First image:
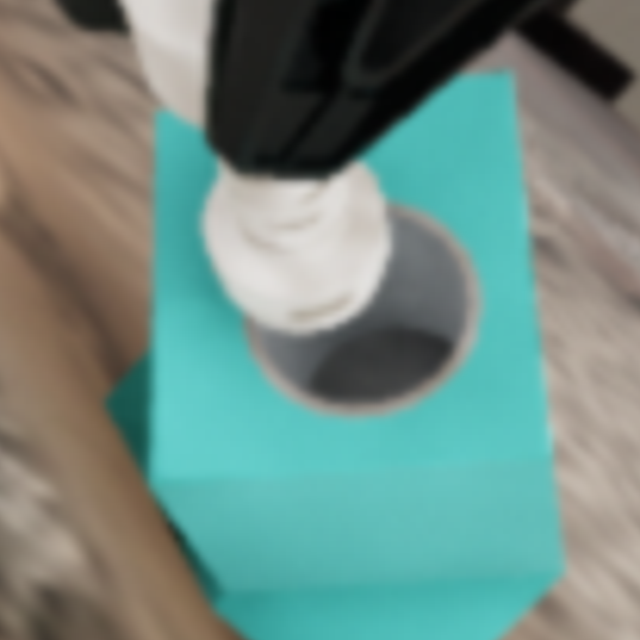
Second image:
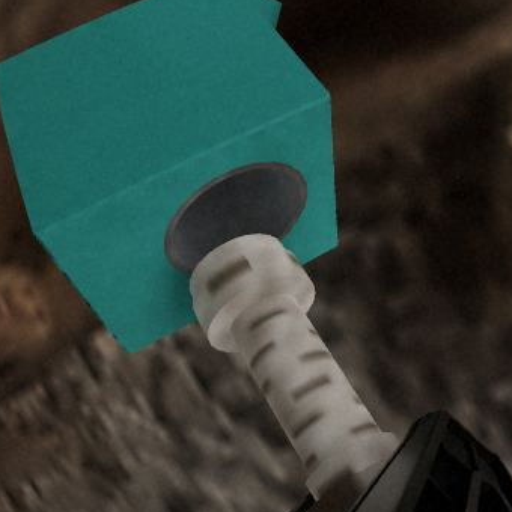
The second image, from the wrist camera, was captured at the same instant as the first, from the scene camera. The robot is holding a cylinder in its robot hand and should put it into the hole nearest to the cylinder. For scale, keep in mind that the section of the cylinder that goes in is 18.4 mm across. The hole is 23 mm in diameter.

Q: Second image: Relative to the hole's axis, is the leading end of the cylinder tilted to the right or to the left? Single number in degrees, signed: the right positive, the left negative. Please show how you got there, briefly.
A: Leading end at (236, 268)
30 mm back along its center line: (326, 422)
If it were straight, that would be at (331, 423)
The difference has a component of 4.0 px to the left
At about 6.99 px/mm, that's 4.0 / 6.99 = 0.6 mm
Its tail end leans asin(0.6 / 30) = 1° that way, so its leading end points to the right
Answer: 1

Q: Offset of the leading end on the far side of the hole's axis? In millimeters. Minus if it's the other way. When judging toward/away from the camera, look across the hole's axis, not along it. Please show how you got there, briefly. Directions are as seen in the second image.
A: The second image: leading end at (236, 268), hole at (238, 222)
The first image: leading end at (304, 262), hole at (360, 305)
Let g be the gap along the axis, d the offset away from the second image's camera, and s the offset to the right in the second image
s ≈ -4.1 mm
In the second image it looks 6.2 mm out along the axis: 0.83 g + 0.56 d + 0.01 s = 6.2
In the first image it looks -4.3 mm across the axis (right is positive): -0.99 d - 0.1 s = -4.3
Solving: g = 4.3 mm, d = 4.8 mm
Answer: 4.8

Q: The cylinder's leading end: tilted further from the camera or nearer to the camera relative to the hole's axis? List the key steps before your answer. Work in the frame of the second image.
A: If it were straight, the cylinder would be seen about 59° from end-on
It's seen about 57° from end-on
Its tail end leans 59 - 57 = 2° nearer to the camera, so its leading end points further from the camera
Answer: further
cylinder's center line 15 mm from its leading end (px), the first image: (287, 191)
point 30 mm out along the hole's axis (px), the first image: (317, 167)
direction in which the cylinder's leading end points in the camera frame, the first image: [0.17, 0.52, 0.84]
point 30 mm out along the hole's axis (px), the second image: (334, 375)
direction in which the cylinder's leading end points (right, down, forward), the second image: [-0.53, -0.66, 0.54]
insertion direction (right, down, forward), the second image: [-0.55, -0.68, 0.49]
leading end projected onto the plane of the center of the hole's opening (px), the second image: (224, 249)
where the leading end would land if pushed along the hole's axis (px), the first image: (311, 280)
